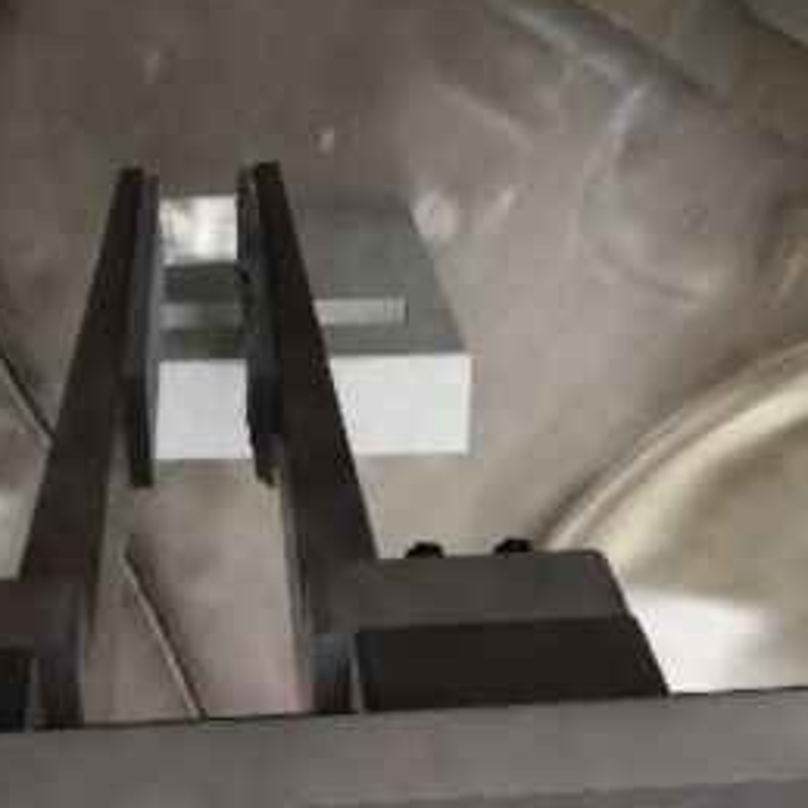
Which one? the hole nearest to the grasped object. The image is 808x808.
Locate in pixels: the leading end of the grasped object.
(202,255)
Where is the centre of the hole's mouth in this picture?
(194,315)
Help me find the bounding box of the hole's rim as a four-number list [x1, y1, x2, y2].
[142, 302, 246, 328]
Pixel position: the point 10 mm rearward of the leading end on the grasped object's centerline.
(200,217)
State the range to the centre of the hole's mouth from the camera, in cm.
18.3 cm
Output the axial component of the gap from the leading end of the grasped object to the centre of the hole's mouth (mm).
14.0 mm
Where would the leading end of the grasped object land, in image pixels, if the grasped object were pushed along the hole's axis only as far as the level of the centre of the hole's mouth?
(205,325)
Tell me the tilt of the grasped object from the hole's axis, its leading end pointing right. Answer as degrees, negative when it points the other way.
1
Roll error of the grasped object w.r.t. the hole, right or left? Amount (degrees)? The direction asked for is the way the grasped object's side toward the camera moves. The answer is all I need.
Right, 2 degrees
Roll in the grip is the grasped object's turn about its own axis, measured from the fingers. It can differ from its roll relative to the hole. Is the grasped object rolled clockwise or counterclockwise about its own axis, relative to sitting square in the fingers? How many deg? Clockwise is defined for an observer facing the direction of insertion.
0 degrees
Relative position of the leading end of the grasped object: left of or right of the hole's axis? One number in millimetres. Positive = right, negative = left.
1.8
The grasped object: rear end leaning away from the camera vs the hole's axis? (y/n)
No
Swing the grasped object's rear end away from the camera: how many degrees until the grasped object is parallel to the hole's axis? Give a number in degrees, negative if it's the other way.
22
